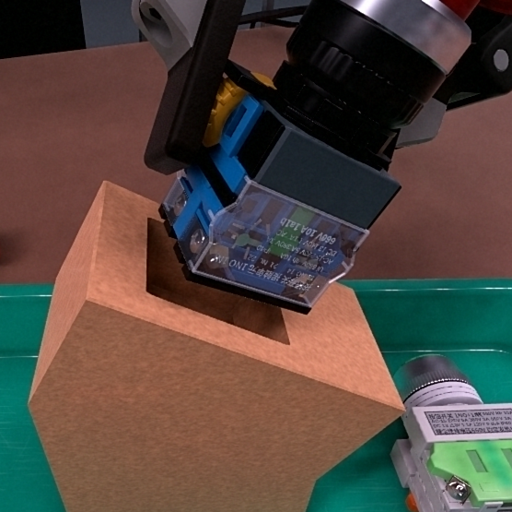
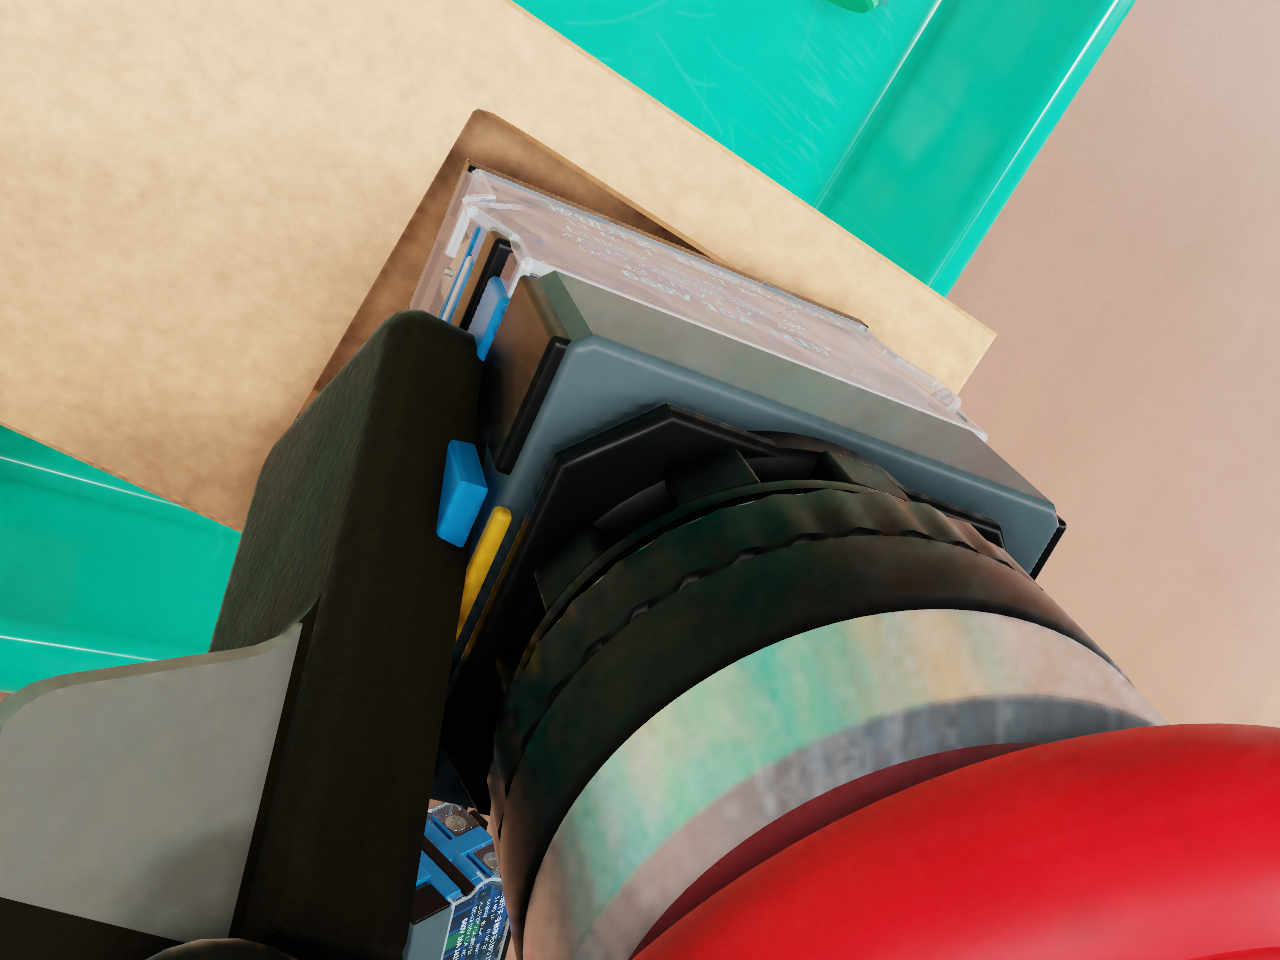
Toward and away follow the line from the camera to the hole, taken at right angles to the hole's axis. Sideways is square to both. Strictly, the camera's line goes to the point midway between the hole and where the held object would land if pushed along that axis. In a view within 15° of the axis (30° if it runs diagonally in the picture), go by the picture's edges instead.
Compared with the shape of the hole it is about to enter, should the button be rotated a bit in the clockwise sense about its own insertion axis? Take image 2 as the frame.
Yes
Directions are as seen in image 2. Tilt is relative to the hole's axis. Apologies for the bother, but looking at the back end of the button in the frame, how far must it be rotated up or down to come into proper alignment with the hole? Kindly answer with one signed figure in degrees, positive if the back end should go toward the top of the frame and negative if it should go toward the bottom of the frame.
+5°
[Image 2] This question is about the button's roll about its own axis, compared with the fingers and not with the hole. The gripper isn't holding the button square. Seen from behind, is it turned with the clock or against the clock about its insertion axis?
It's turned against the clock.
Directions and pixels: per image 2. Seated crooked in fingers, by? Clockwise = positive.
-8°
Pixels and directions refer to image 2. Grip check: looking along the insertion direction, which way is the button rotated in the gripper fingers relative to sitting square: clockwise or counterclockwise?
Counterclockwise
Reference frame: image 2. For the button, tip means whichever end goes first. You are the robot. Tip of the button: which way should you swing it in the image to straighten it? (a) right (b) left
b
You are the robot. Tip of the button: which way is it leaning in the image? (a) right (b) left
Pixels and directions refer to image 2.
a
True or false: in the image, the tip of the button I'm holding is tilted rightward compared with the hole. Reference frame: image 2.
True
